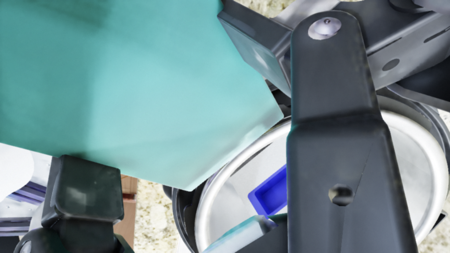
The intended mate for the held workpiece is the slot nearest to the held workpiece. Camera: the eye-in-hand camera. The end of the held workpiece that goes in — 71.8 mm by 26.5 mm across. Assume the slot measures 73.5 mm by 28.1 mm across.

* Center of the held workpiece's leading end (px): (226, 140)
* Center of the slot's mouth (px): (287, 182)
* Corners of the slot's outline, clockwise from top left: (253, 193), (306, 150), (325, 170), (267, 215)
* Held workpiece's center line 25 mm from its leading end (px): (205, 124)
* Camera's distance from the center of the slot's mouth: 25.1 cm
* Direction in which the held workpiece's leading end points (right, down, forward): [0.43, 0.38, 0.82]

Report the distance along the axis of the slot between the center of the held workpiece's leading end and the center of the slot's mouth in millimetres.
Hard to tell from this far: roughly 119 to 145 mm. A closer look would settle it.
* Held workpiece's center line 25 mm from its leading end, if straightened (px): (203, 122)
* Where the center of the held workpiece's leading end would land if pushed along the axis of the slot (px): (284, 185)

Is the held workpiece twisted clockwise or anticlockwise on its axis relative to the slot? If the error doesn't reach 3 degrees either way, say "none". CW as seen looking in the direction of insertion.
none

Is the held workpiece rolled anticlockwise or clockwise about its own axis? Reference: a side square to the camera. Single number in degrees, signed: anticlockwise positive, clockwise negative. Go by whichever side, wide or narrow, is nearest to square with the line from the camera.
-15.5

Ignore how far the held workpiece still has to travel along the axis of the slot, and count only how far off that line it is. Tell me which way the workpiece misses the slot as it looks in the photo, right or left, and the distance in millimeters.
Left, 4 millimeters

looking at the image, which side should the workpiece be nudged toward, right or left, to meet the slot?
right

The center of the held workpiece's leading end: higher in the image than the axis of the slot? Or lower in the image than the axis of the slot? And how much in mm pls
3 mm lower

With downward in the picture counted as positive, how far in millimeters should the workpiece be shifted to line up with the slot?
-3 mm

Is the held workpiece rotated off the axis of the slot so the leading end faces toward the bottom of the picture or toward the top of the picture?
Up

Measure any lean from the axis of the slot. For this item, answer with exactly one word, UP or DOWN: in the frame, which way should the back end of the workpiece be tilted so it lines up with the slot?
UP

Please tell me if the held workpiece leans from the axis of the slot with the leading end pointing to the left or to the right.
Left
